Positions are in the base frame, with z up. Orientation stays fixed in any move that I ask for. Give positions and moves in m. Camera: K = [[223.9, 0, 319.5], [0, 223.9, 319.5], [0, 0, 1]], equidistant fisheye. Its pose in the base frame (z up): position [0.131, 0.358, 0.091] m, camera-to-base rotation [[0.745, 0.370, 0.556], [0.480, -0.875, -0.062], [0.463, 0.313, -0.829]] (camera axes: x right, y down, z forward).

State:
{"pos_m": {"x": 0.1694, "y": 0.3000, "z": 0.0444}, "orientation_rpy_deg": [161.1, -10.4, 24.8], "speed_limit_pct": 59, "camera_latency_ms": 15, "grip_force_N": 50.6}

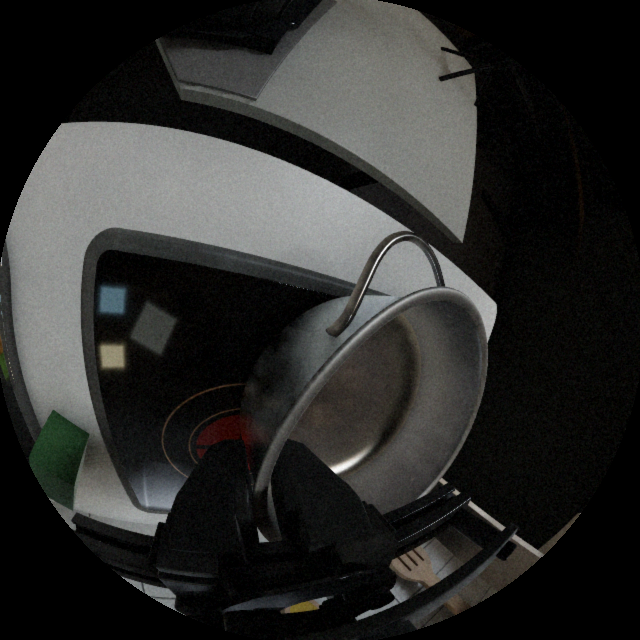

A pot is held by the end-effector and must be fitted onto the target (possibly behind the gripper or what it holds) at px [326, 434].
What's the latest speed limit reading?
59%
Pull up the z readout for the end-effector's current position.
0.0444
